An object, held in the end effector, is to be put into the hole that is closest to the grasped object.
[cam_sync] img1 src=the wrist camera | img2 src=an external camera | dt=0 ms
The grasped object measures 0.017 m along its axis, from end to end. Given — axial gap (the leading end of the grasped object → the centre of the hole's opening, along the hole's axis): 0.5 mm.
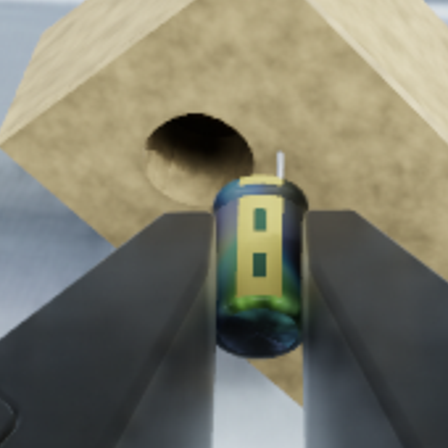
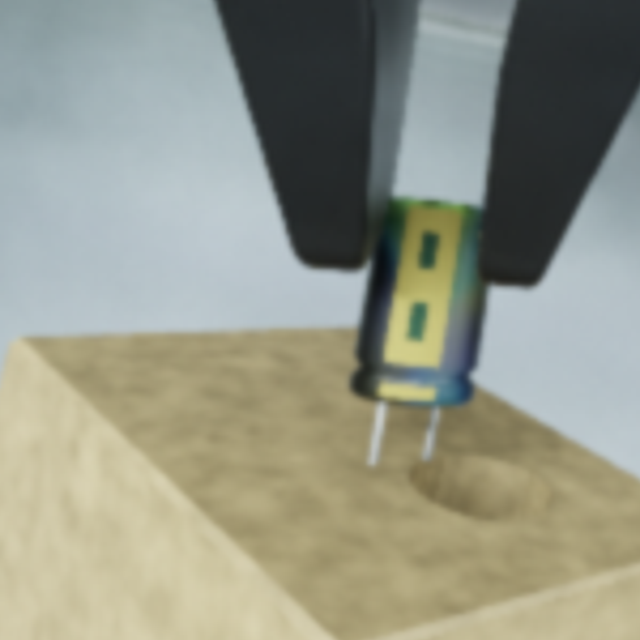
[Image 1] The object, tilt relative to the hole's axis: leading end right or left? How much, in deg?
7° left
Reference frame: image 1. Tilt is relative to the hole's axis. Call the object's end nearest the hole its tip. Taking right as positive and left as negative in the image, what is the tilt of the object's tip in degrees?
-7°
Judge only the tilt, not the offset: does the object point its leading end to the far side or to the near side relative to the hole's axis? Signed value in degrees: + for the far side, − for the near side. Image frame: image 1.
-10
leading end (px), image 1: (261, 167)
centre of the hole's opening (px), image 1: (198, 160)
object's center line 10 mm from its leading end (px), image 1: (260, 258)
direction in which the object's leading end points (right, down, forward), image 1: [-0.06, -0.66, 0.75]
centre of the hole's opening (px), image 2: (482, 485)
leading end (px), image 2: (400, 463)
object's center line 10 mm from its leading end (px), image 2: (424, 310)
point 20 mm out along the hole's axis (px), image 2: (550, 196)
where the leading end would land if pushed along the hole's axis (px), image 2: (398, 470)
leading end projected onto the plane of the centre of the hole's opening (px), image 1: (262, 163)
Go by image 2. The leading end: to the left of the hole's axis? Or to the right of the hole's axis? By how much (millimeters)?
5.7 mm left
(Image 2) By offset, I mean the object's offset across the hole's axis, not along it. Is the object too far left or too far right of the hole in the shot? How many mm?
Left, 5.7 mm
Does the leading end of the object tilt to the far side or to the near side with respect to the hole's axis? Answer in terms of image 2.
near side
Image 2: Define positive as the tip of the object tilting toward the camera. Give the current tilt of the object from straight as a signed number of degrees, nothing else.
12
